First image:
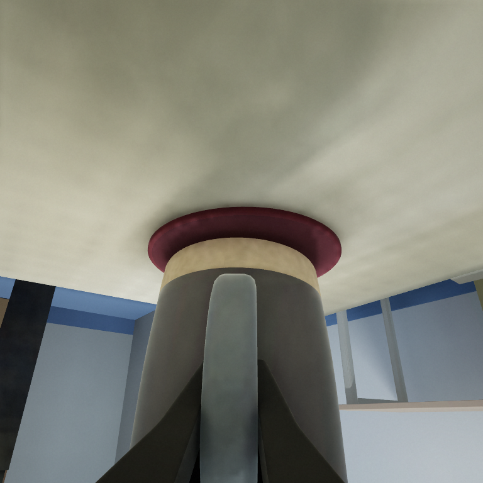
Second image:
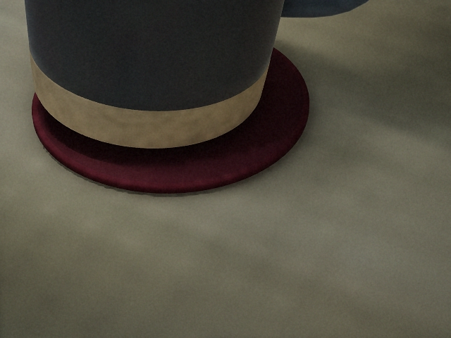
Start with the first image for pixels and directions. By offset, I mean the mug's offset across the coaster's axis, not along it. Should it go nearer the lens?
Yes
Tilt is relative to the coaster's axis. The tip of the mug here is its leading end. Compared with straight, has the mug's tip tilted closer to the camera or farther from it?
Farther from the camera.
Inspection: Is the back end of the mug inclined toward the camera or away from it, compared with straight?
The back end is inclined 5° toward the camera.
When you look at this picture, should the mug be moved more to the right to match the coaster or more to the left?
right
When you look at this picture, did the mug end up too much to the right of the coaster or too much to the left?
left
